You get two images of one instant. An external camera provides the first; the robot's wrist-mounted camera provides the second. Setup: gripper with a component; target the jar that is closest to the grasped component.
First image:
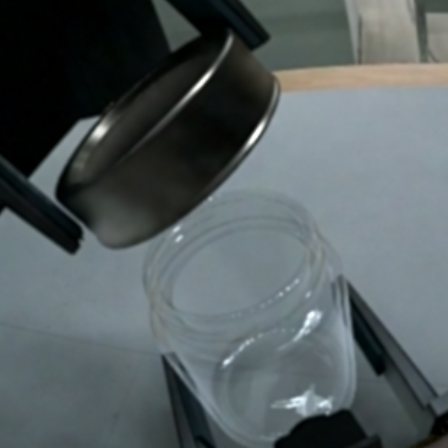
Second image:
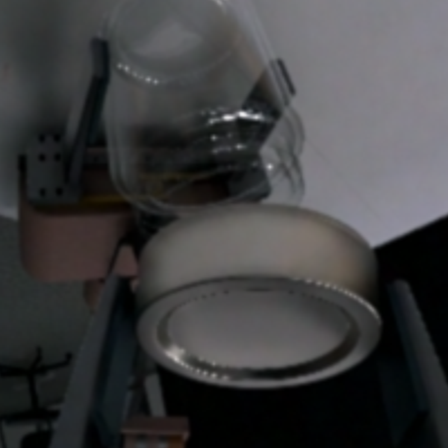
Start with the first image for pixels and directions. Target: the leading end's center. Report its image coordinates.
[181, 152]
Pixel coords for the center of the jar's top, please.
[225, 245]
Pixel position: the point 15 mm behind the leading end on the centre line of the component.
[147, 119]
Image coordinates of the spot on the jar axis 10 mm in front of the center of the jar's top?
[217, 224]
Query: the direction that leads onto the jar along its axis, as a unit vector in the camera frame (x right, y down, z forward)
[0.27, 0.66, 0.70]
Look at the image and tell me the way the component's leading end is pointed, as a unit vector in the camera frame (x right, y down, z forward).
[0.61, 0.56, 0.56]
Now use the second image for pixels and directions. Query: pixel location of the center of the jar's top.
[223, 214]
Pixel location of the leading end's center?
[257, 284]
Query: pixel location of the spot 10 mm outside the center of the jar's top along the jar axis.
[230, 239]
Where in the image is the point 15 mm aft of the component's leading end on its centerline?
[258, 328]
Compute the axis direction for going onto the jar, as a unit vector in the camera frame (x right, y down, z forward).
[-0.27, -0.89, 0.37]
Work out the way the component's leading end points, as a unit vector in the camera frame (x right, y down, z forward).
[-0.02, -0.78, 0.63]
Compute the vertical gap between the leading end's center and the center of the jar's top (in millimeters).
32 mm
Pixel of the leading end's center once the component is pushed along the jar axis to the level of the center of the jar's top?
[232, 195]
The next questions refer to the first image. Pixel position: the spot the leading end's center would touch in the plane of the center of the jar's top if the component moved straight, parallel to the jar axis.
[211, 226]
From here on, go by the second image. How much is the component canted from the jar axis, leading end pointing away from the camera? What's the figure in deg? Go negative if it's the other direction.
17.6
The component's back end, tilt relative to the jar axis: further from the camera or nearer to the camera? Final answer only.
Nearer
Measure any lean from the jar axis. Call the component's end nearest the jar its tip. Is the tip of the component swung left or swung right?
It's swung right.
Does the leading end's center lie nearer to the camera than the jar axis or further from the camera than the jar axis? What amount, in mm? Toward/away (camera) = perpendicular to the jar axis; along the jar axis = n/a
Nearer, 11 mm
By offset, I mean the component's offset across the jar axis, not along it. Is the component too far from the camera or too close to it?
Too close to the camera, by 11 mm.
